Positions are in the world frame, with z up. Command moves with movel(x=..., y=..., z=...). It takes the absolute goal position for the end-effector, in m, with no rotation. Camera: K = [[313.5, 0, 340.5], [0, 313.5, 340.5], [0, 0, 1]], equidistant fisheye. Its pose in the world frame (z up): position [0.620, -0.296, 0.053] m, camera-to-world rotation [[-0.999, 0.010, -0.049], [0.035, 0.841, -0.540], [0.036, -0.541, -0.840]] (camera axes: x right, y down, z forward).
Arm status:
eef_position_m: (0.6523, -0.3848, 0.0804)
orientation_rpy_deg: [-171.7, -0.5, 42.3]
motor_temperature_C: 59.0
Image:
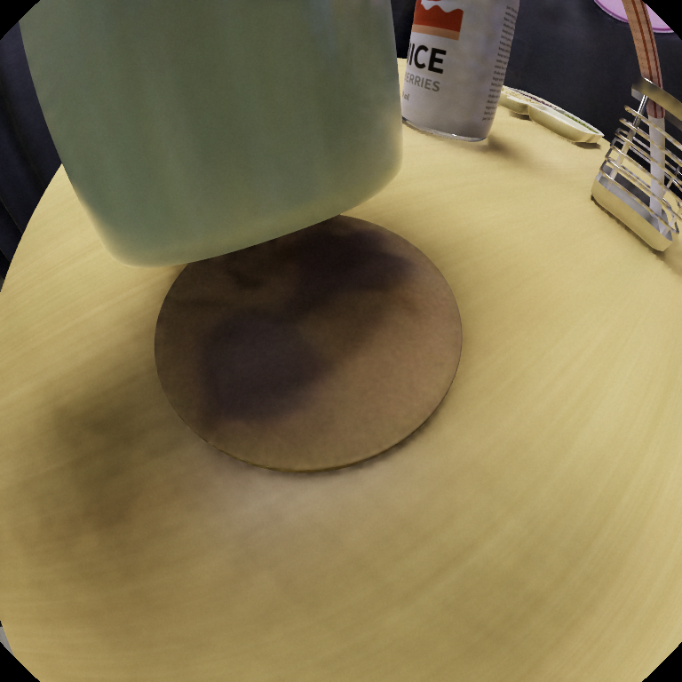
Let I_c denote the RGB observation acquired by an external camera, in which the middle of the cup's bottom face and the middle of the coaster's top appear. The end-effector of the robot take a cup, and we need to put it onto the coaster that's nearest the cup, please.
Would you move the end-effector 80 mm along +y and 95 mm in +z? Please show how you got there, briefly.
Now at (0.6523, -0.3848, 0.0804)
Move by (0.0000, 0.0800, 0.0950)
x: 0.6523 + 0.0000 = 0.6523
y: -0.3848 + 0.0800 = -0.3048
z: 0.0804 + 0.0950 = 0.1754
Answer: movel(x=0.6523, y=-0.3048, z=0.1754)
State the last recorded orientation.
[-171.7, -0.5, 42.3]
